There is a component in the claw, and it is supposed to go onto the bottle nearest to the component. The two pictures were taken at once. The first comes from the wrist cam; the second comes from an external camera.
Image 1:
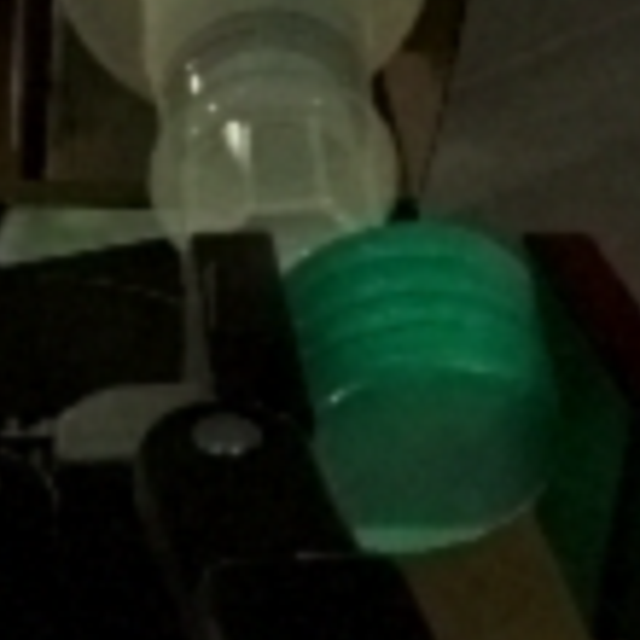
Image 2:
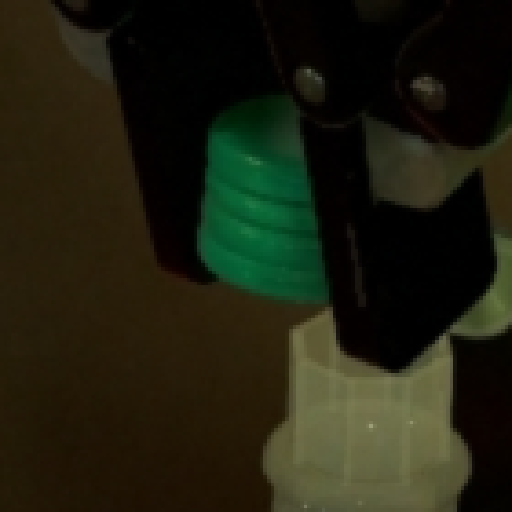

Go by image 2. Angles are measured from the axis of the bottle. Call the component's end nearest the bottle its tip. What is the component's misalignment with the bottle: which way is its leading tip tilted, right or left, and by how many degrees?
Left, 4 degrees
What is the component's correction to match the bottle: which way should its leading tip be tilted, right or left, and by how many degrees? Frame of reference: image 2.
Right, 4 degrees
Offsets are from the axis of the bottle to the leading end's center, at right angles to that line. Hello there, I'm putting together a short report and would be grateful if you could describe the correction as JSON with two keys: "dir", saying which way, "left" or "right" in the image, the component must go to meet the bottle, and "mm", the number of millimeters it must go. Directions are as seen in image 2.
{"dir": "right", "mm": 8.6}
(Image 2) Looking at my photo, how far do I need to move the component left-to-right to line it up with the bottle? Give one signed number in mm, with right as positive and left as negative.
+8.6 mm
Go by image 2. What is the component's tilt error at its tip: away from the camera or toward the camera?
The tip is off by 5° toward the camera.
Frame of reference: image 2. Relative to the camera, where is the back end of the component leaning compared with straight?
Away from the camera
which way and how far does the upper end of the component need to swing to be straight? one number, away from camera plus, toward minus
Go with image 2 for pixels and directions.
-5°
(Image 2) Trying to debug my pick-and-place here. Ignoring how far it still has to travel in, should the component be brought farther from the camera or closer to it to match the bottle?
Closer
